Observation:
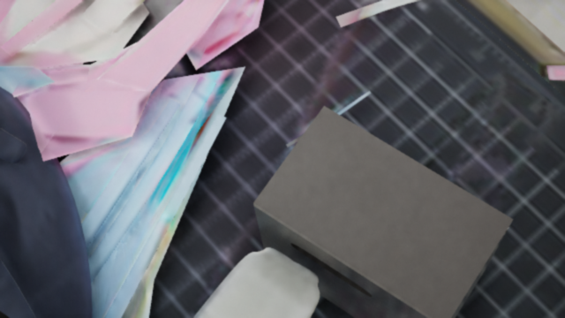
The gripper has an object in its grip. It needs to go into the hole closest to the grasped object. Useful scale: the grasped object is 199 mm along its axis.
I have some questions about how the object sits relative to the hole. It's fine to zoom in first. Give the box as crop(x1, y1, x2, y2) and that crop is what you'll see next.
crop(180, 58, 440, 318)
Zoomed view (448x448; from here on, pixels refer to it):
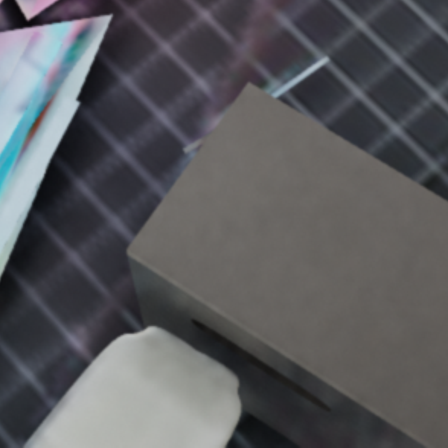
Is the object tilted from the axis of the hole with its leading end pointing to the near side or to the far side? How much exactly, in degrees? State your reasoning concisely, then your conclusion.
If it were straight, the object would be seen about 78° from end-on
It's seen about 64° from end-on
Its tail end leans 78 - 64 = 14° to the near side, so its leading end points to the far side
Final answer: Far side, 14 deg
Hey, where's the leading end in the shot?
(197, 350)
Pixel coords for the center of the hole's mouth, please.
(260, 365)
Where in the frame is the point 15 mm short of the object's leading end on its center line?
(143, 422)
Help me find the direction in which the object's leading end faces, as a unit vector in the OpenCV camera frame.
[0.54, -0.67, 0.51]
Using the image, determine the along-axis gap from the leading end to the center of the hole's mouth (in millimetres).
3.5 mm
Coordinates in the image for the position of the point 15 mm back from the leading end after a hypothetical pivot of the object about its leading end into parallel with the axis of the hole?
(141, 430)
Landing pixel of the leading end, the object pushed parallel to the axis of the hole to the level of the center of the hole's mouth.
(209, 332)
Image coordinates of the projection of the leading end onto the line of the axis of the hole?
(247, 383)
